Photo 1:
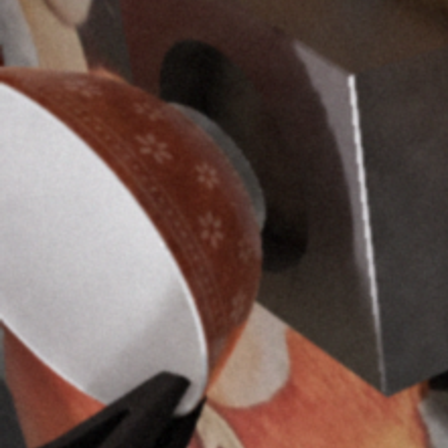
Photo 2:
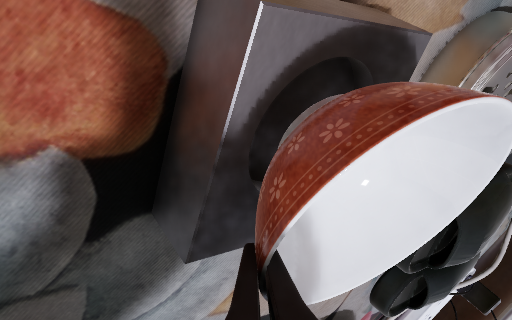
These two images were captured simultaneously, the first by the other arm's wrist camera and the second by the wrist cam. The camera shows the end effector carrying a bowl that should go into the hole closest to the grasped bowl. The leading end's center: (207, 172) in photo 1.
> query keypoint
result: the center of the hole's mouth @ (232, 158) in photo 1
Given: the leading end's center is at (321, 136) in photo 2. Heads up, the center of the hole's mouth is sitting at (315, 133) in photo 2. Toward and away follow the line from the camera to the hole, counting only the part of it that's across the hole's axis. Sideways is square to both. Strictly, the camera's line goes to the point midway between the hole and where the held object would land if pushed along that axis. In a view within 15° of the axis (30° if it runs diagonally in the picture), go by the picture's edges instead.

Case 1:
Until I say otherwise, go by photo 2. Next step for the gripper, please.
Swing the bowl's tail end 10.1° toward the top of the picture, pivoting on its leading end. Shift the bowl 0.8 mm toward the bottom of the picture and 4.1 mm away from the viewer. Then guide it straight in.
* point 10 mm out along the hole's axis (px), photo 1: (199, 170)
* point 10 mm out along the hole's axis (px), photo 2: (330, 144)
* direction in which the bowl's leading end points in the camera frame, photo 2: [-0.45, -0.68, 0.58]
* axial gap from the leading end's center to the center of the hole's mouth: 6.4 mm
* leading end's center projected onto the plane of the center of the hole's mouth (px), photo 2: (312, 128)
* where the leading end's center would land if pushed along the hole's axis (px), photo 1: (228, 164)
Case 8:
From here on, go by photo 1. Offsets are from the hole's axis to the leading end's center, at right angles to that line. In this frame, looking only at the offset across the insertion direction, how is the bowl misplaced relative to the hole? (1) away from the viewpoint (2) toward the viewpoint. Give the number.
1
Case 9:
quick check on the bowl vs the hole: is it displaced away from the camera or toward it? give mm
away from the camera, 4.0 mm
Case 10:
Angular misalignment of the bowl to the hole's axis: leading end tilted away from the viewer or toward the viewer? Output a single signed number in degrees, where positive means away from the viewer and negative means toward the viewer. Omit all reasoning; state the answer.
4.9
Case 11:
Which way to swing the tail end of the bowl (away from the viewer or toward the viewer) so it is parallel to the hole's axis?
away
